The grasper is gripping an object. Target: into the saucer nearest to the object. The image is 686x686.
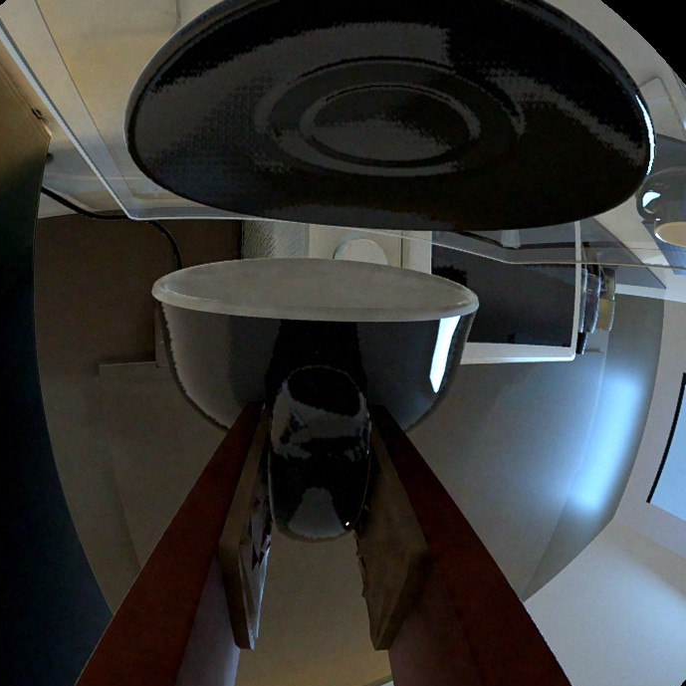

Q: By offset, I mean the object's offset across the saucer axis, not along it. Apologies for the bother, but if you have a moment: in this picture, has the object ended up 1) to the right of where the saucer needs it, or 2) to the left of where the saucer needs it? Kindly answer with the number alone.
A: 2

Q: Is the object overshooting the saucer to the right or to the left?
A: left

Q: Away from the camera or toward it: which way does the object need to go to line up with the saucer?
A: toward

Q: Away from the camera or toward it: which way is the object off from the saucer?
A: away

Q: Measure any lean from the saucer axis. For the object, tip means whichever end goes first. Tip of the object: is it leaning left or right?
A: Right.

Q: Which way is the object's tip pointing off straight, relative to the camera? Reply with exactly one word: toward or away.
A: toward
